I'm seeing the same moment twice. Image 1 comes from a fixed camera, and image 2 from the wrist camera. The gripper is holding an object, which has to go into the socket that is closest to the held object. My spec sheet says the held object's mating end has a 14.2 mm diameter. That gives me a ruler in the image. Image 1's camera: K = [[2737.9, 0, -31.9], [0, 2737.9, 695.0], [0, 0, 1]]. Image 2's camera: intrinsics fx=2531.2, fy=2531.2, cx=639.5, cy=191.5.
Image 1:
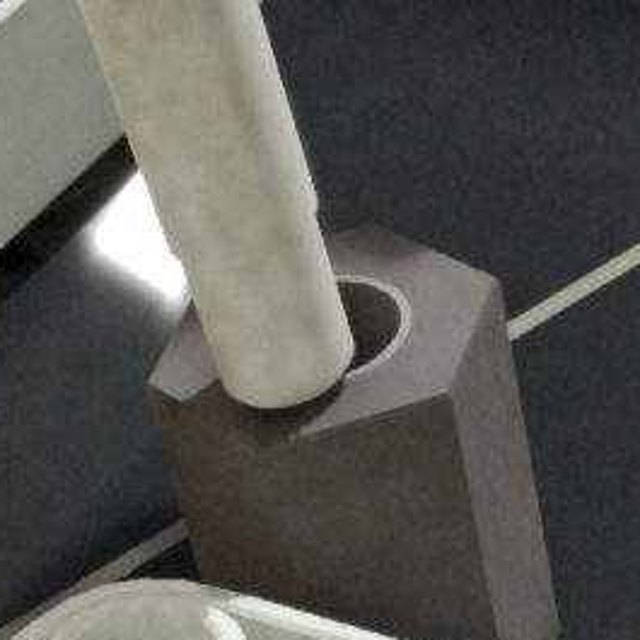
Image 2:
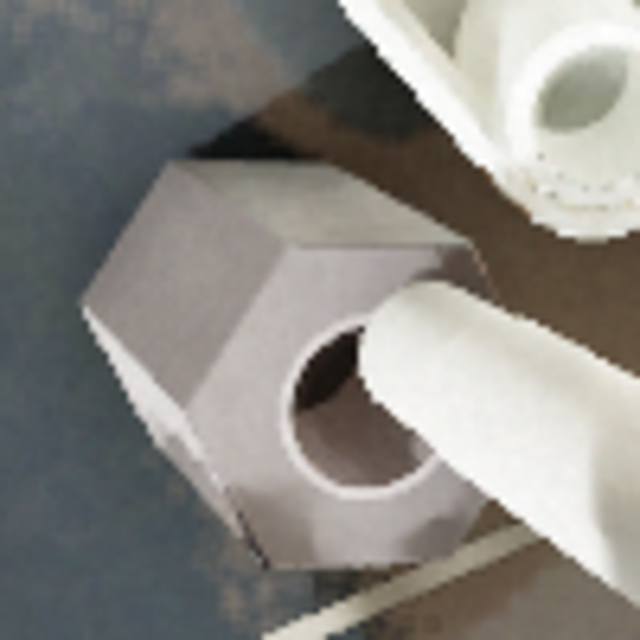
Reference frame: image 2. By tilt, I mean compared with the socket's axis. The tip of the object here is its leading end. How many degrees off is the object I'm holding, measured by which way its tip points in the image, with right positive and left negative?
-4°
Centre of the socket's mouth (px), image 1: (320, 330)
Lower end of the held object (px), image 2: (421, 347)
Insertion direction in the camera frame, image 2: [-0.40, -0.17, 0.90]
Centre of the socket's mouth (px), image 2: (372, 407)
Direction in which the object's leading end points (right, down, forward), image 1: [0.33, 0.70, 0.63]
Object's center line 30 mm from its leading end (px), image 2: (560, 437)
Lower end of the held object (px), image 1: (290, 369)
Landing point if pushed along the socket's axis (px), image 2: (419, 345)
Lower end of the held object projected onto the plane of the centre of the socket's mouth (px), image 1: (291, 376)
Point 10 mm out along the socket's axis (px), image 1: (301, 246)
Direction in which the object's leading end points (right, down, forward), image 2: [-0.45, -0.19, 0.87]
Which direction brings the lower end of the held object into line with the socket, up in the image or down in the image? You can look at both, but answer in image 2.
Down
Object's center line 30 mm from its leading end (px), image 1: (202, 104)
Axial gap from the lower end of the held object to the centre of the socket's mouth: 1 mm
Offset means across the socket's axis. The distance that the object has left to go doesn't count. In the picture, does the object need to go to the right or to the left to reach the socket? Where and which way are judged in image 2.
It needs to go to the left.
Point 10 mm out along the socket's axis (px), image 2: (406, 434)
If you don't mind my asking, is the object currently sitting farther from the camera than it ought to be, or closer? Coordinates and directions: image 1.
closer
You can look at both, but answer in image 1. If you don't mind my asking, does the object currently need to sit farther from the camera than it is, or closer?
farther
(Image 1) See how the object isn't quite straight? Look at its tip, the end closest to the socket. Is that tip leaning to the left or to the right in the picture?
Right
